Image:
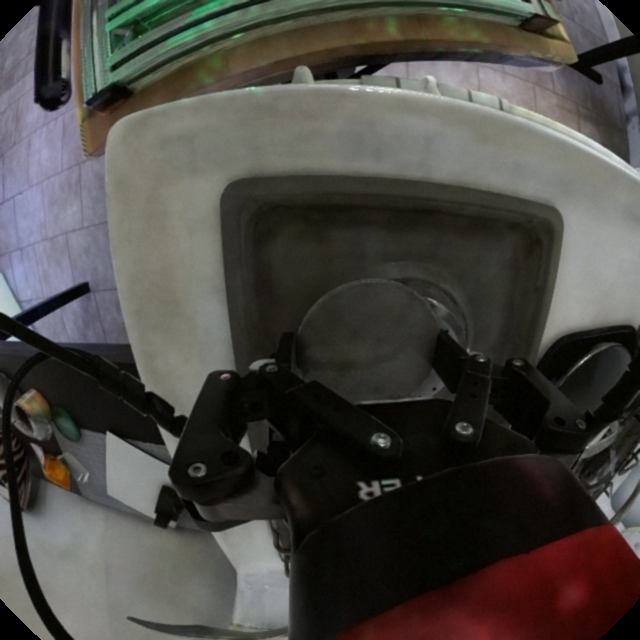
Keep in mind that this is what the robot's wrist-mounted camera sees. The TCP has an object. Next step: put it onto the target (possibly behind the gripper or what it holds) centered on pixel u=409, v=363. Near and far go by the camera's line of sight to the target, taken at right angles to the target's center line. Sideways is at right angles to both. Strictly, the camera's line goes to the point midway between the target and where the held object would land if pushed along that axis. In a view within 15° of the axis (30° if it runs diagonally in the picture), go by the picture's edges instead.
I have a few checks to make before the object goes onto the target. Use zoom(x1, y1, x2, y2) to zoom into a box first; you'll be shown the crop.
zoom(190, 170, 540, 520)
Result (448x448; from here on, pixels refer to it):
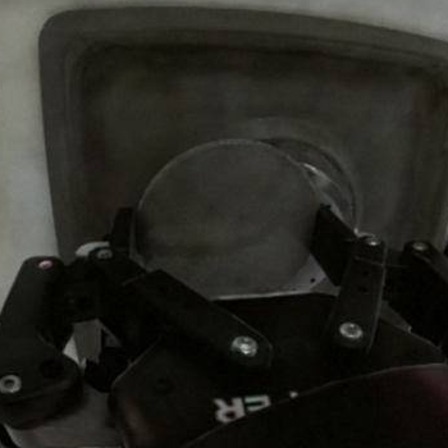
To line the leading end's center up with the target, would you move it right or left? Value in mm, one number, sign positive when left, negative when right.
-18.7
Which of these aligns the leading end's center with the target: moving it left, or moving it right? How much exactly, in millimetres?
Right, 18.7 mm
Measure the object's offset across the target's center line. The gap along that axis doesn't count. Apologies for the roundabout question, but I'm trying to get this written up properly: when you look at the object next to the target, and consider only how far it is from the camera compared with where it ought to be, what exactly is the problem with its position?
It's too close to the camera
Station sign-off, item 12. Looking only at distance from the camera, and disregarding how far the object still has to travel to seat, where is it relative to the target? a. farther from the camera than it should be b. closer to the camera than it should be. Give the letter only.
b
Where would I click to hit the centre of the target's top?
(281, 247)
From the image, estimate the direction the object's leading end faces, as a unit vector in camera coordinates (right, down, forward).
[-0.04, -0.36, 0.93]
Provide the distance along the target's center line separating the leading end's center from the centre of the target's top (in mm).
8.9 mm
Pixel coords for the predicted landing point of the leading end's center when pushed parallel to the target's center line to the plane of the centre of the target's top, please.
(226, 221)
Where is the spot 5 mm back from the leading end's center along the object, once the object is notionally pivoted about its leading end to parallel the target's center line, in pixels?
(231, 236)
